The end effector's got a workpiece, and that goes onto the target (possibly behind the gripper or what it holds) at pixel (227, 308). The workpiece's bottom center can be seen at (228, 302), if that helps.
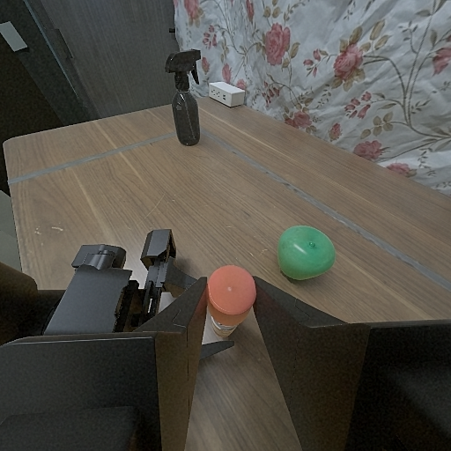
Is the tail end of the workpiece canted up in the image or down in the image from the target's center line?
up
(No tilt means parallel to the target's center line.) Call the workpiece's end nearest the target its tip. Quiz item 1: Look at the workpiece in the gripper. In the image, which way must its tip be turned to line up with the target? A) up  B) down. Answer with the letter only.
A
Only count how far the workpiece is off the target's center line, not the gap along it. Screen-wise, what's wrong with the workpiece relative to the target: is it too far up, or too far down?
It's too far down on the screen.
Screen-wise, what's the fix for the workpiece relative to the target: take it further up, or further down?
Take it further up on the screen.
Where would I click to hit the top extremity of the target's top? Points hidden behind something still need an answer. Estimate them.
(227, 292)
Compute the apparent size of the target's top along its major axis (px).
34
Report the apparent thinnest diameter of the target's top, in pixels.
31
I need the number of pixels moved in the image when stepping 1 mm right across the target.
1.3
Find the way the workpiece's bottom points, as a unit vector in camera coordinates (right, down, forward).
[-0.05, 0.67, 0.74]
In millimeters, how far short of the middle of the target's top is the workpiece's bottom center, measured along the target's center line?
Unclear when looking along the axis: about 27 to 43 mm. A side view would settle it.
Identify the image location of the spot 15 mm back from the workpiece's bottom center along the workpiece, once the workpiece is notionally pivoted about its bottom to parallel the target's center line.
(230, 295)
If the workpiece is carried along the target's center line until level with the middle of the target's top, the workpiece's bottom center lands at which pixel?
(226, 311)
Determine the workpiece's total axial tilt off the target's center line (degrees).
5
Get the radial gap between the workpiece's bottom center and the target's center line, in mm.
1.7
